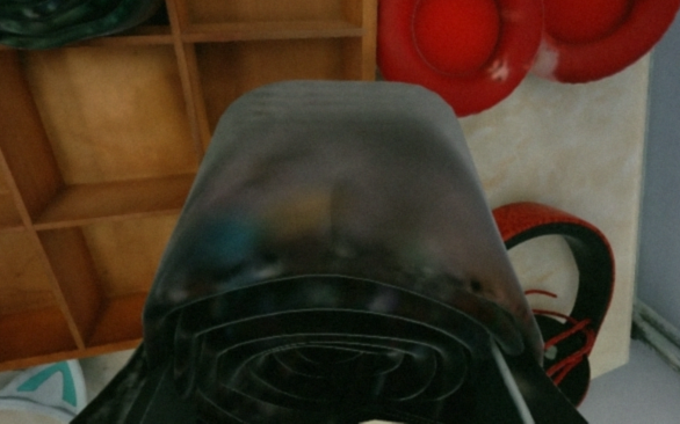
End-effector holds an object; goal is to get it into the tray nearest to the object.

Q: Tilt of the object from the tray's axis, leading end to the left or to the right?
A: right
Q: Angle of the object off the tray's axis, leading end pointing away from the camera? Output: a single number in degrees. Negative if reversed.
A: -11
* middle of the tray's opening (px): [283, 124]
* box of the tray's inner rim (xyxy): [182, 35, 363, 204]
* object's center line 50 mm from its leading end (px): [336, 315]
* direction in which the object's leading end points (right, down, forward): [0.00, -0.69, 0.72]
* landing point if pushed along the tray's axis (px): [304, 122]
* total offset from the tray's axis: 10.8 mm
